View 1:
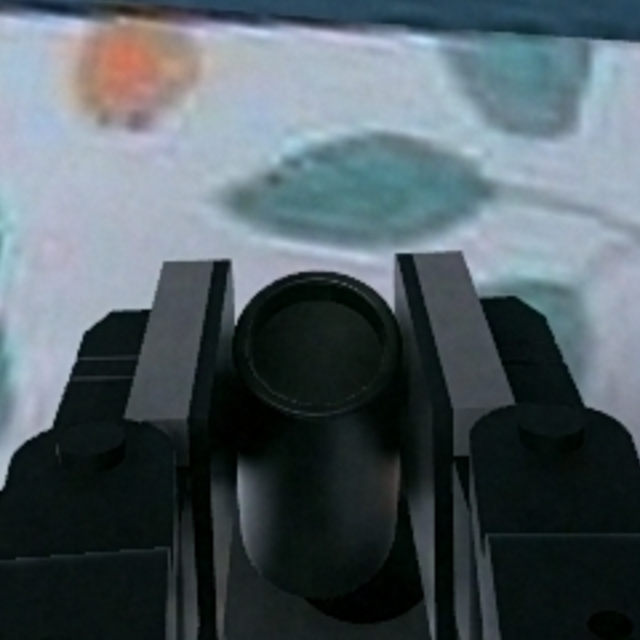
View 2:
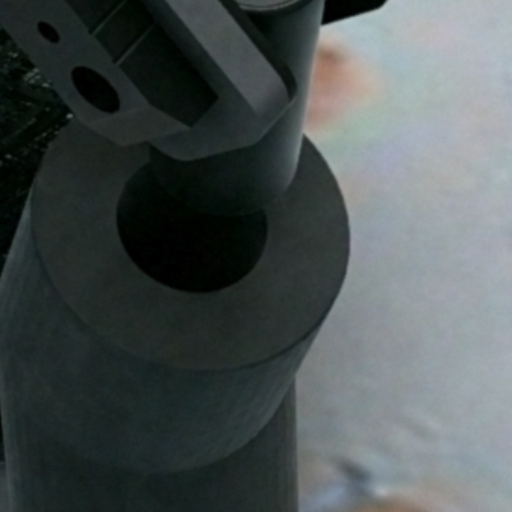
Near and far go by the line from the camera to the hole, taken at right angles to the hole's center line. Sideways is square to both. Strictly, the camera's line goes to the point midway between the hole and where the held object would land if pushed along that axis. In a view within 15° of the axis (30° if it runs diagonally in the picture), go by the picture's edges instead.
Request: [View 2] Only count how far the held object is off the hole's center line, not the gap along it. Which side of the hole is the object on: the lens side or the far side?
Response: the far side
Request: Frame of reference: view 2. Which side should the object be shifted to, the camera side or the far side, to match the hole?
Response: The camera side, 5.5 mm.
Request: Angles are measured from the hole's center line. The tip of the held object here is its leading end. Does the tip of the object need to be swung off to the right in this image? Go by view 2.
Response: No.
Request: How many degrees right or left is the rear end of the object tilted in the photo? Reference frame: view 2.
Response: 8° left.
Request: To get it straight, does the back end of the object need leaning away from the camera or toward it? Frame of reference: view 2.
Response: Toward the camera
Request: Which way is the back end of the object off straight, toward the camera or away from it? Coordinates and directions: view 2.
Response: Away from the camera, by 3°.
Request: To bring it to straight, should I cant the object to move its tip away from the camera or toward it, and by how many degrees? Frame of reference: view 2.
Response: Tip away from the camera, 3°
